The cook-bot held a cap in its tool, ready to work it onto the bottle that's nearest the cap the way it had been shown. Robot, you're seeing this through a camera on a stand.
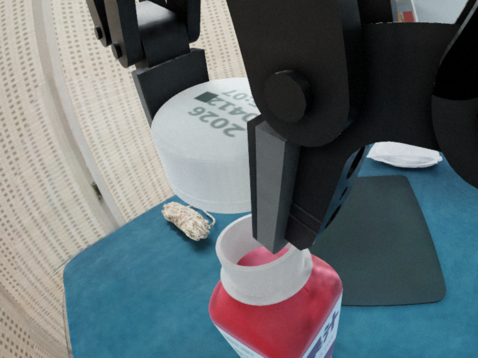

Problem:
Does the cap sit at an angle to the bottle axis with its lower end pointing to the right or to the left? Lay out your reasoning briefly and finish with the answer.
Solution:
Lower end at [233, 156]
10 mm back along its center line: [230, 128]
If it were straight, that would be at [224, 124]
The difference has a component of 4.5 px to the right
At about 3.69 px/mm, that's 4.5 / 3.69 = 1.2 mm
Its back end leans asin(1.2 / 10) = 7° that way, so its lower end points to the left
So: left

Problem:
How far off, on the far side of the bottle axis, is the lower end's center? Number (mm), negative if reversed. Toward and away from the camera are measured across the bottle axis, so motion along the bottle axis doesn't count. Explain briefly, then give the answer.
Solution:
Lower end at [233, 156], bottle at [257, 236]
Gap along the axis ≈ 35.5 mm
Pushed straight on, it lands at [259, 245]
Its miss has a component of 8.7 px nearer to the camera
Scale that way ≈ 1.72 px/mm
Offset = 8.7 / 1.72 = 5.1 mm
So: -5.1

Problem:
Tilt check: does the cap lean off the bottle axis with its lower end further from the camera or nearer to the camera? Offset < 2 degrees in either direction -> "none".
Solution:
further

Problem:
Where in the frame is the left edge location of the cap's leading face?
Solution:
[166, 170]

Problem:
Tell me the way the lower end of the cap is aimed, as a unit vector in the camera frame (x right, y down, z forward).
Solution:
[0.07, 0.68, 0.73]
